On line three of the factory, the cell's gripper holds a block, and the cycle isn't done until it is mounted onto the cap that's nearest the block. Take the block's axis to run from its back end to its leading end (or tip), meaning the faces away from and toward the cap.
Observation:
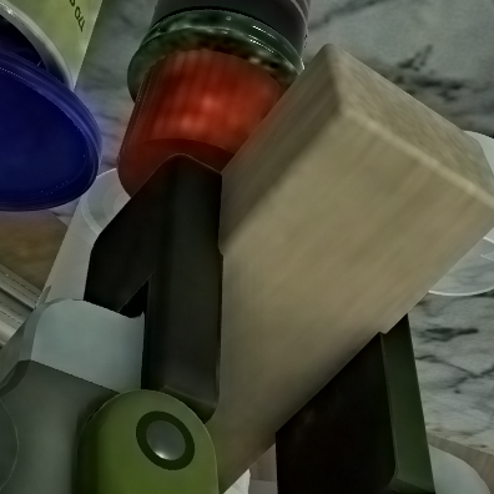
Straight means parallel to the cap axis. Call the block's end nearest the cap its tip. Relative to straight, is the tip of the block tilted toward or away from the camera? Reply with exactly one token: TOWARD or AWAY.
AWAY
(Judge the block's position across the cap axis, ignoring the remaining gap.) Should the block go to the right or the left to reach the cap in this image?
The left
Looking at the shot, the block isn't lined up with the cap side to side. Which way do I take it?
Left
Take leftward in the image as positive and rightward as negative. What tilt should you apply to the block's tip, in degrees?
-9°
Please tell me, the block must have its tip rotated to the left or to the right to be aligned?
To the right.
